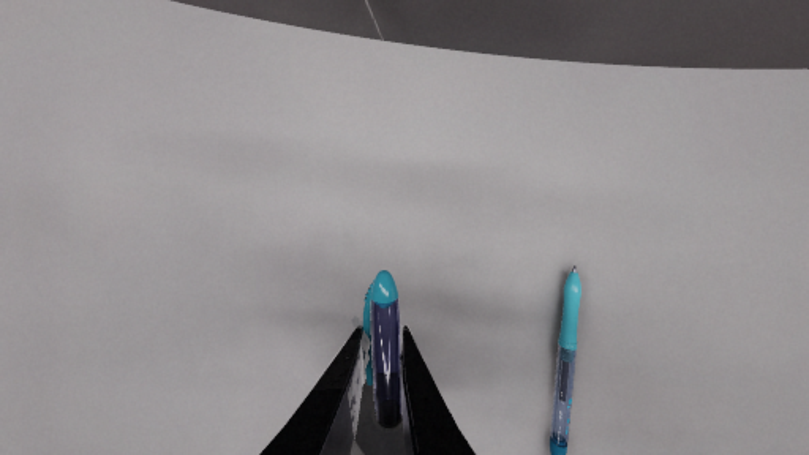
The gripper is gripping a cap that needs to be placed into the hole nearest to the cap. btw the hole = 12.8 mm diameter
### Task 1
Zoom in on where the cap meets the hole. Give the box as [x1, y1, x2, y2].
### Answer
[320, 295, 480, 455]
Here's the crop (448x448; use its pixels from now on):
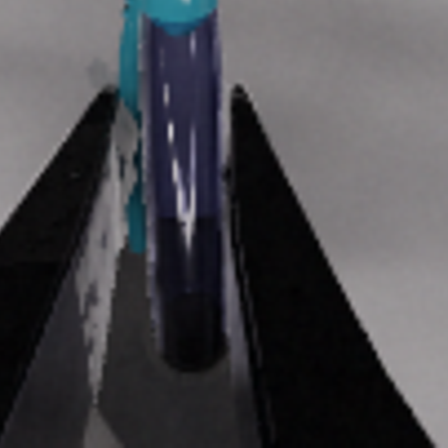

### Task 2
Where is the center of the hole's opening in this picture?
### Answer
(193, 329)

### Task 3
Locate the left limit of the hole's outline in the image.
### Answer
(153, 332)

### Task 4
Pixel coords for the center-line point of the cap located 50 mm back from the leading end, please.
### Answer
(181, 42)

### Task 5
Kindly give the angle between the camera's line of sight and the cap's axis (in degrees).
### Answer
39.0°

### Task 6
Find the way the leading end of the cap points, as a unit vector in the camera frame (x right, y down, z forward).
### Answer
[0.01, 0.97, 0.23]

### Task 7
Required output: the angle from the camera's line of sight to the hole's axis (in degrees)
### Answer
35.1°

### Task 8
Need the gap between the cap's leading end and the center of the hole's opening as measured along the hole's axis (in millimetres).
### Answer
4.1 mm

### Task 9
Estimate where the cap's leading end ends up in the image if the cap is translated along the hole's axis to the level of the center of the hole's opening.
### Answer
(190, 346)

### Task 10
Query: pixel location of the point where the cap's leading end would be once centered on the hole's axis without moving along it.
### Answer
(193, 311)

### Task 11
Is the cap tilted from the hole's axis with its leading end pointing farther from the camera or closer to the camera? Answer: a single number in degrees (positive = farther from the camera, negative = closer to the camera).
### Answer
-3.7

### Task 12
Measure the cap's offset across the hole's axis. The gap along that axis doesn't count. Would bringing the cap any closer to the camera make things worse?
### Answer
Yes

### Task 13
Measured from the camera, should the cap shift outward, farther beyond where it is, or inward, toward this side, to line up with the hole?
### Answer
Outward

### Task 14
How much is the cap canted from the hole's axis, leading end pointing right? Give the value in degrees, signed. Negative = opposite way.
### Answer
1.0
